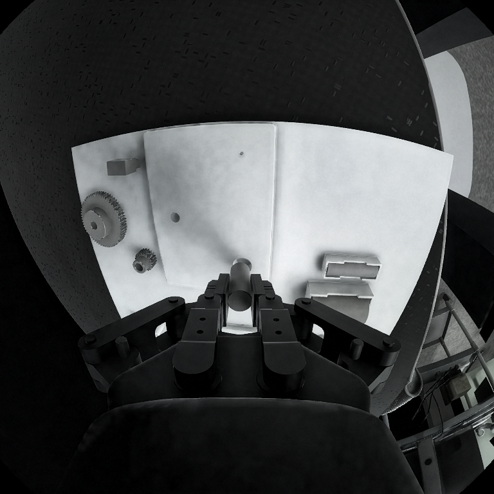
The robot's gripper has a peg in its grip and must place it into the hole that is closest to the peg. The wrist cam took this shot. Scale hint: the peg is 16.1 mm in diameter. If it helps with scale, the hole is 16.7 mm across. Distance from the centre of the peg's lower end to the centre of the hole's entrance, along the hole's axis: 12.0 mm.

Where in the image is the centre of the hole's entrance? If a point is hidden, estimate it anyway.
(242, 266)
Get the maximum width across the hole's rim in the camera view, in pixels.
19 px
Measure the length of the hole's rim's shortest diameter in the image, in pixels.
15 px
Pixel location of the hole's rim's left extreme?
(233, 263)
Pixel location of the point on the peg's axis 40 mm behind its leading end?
(239, 294)
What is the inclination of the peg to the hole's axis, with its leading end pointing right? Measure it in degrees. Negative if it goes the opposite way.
-6
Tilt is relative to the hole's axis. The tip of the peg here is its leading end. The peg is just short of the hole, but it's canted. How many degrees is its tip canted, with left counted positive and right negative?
+6°
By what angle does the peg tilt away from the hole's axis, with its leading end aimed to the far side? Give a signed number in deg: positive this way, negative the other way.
13
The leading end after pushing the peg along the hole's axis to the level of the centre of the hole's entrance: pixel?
(242, 263)
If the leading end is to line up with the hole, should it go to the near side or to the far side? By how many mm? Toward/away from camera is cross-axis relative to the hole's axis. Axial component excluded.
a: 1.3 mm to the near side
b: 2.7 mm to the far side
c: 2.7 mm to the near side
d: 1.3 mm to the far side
b
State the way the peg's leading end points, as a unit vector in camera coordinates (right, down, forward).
[-0.02, -0.30, 0.95]
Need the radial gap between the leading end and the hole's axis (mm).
2.8 mm
